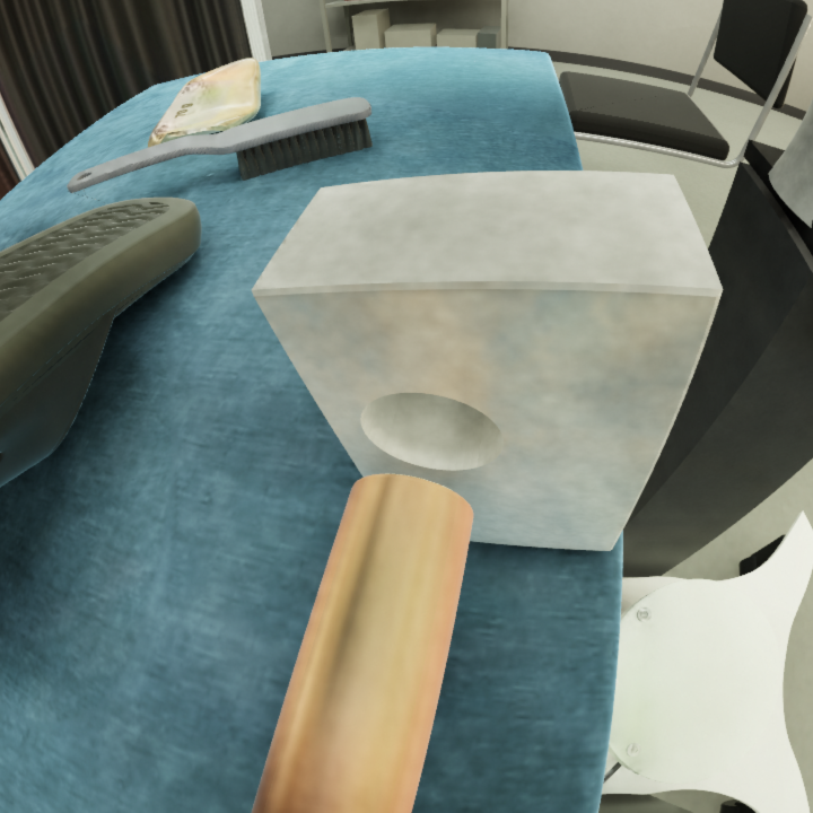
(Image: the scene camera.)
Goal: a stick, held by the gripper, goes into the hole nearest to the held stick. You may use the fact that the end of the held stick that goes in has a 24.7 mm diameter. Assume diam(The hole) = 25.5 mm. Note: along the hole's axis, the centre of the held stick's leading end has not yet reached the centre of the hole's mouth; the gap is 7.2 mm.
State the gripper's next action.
Move the stick 0.0006 m right and 0.0148 m towards the camera. Then guide it straight in.
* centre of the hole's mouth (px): [431, 436]
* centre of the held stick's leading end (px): [412, 502]
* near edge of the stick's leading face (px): [418, 475]
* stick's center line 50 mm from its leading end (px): [346, 757]
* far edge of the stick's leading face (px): [408, 523]
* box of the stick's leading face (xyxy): [353, 471, 474, 527]
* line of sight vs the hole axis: 60 degrees
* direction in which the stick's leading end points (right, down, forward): [0.21, -0.76, 0.61]
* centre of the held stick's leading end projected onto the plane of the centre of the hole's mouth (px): [420, 470]
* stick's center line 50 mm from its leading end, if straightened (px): [351, 756]
